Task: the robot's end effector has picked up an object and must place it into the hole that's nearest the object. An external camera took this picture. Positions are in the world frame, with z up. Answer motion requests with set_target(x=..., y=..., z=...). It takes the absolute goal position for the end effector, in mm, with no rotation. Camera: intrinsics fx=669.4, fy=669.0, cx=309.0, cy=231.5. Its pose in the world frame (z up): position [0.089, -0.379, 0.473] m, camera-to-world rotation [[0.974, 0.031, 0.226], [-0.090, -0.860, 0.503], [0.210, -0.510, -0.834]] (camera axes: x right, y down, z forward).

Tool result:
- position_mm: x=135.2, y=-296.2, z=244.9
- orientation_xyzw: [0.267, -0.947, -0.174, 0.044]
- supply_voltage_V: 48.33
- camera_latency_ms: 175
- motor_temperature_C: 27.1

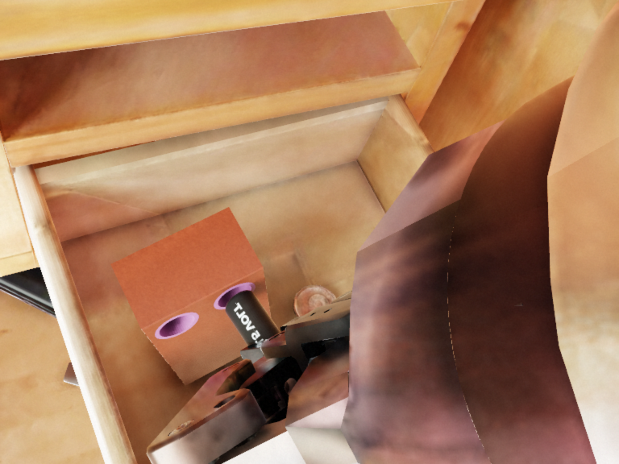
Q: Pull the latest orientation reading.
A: [0.267, -0.947, -0.174, 0.044]
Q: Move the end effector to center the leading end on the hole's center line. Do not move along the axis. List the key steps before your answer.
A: Now at x=135.2, y=-296.2, z=244.9
Move by x=-0.3, y=-0.1, z=0.0
x: 135.2 - 0.3 = 134.9
y: -296.2 - 0.1 = -296.3
z: 244.9 + 0.0 = 244.9
Answer: set_target(x=134.9, y=-296.3, z=244.9)
